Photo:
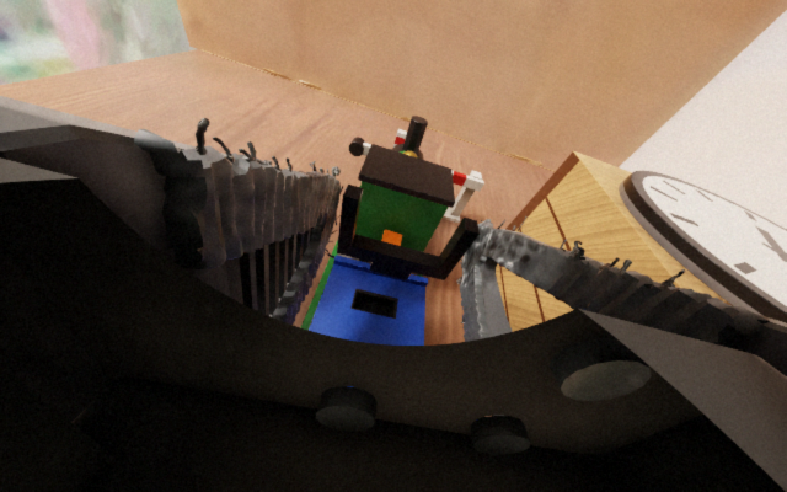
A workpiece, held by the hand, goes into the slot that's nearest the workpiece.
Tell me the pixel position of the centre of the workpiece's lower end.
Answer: [388, 271]

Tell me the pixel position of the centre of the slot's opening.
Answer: [375, 303]

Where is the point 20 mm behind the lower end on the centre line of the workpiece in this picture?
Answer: [398, 246]

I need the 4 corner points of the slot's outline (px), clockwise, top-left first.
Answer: [357, 290], [396, 299], [394, 316], [353, 306]

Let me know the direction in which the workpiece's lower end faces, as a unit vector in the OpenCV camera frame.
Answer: [-0.24, 0.64, 0.72]

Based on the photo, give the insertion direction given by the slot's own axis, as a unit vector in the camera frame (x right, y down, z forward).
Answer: [-0.25, 0.64, 0.73]

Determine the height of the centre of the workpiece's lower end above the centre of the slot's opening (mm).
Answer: 14.6

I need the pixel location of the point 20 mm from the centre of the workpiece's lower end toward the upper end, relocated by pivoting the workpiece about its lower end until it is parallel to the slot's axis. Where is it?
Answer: [399, 247]

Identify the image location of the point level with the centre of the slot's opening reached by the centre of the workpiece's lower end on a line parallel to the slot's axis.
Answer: [382, 285]

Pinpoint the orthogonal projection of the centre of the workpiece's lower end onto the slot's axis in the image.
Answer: [381, 289]

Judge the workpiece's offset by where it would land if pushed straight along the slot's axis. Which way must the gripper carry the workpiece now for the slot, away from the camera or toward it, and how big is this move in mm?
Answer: Toward the camera, 11.8 mm.
